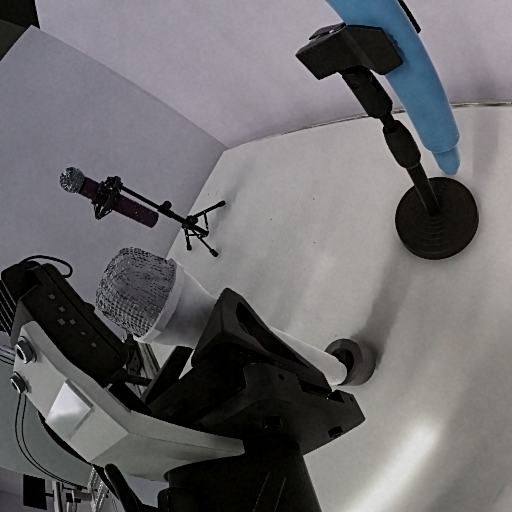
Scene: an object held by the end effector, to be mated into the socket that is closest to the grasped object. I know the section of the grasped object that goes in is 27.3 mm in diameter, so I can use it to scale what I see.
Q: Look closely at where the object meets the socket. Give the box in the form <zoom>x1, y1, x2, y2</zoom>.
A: <zoom>280, 300, 380, 400</zoom>
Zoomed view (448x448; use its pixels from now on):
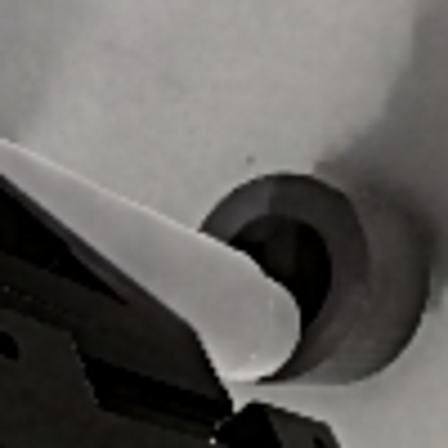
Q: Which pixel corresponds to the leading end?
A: (256, 330)
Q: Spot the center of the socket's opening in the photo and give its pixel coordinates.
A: (272, 277)
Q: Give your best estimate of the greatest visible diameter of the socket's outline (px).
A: 131
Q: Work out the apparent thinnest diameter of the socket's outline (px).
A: 112
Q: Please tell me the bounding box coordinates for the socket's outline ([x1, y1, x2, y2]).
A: [216, 213, 331, 341]
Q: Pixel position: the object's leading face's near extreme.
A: (300, 337)
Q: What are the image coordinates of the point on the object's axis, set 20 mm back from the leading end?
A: (215, 316)
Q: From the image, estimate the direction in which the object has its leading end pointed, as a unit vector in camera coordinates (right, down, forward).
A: [0.69, 0.48, 0.54]
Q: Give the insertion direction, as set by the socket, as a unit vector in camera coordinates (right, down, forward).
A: [0.72, 0.40, 0.57]
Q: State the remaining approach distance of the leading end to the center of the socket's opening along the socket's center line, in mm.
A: 4.3 mm
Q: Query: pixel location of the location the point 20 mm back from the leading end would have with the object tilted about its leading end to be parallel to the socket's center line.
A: (213, 324)
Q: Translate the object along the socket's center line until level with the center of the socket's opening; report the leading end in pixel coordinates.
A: (265, 331)
